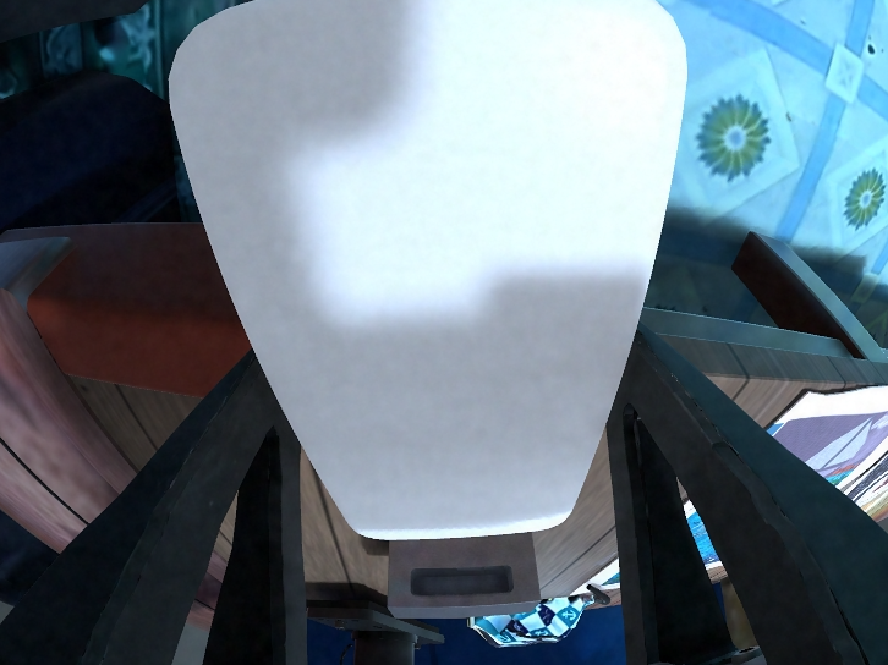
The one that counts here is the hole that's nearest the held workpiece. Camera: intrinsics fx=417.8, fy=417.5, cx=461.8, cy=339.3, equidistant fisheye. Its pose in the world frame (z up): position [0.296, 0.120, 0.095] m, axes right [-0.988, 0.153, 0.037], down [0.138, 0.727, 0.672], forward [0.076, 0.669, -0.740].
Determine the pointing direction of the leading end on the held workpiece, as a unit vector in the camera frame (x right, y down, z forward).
[0.03, 0.74, 0.67]
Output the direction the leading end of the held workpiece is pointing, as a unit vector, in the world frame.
[0.12, 0.99, 0.00]
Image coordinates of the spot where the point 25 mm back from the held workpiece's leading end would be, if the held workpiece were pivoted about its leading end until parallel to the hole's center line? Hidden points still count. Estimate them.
(463, 471)
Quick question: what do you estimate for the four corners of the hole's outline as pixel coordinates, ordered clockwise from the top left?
(410, 568), (511, 564), (514, 591), (410, 596)
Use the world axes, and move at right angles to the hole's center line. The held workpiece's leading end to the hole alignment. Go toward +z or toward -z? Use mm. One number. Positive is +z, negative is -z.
-15.8
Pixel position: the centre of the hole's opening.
(461, 581)
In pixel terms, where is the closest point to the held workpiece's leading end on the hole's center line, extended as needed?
(473, 466)
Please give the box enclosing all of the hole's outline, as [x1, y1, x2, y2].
[410, 564, 514, 596]
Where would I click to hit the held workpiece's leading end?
(460, 514)
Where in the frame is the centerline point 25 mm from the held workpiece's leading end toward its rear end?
(457, 470)
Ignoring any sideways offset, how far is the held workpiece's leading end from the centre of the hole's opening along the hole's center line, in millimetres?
Unclear when looking along the axis: about 114 to 141 mm. A look from the side would help.
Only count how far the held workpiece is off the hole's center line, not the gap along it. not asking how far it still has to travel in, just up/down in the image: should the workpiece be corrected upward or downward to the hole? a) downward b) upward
b
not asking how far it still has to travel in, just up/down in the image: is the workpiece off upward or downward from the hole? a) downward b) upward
a
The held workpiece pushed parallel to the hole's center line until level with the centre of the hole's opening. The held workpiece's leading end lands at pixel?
(455, 606)
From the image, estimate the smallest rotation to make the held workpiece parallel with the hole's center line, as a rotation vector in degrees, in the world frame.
[0, 0, -3]
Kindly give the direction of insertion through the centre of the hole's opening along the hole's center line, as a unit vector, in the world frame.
[0.18, 0.98, 0.00]
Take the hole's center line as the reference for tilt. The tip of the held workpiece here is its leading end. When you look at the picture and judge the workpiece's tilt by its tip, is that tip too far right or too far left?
The tip is too far right.
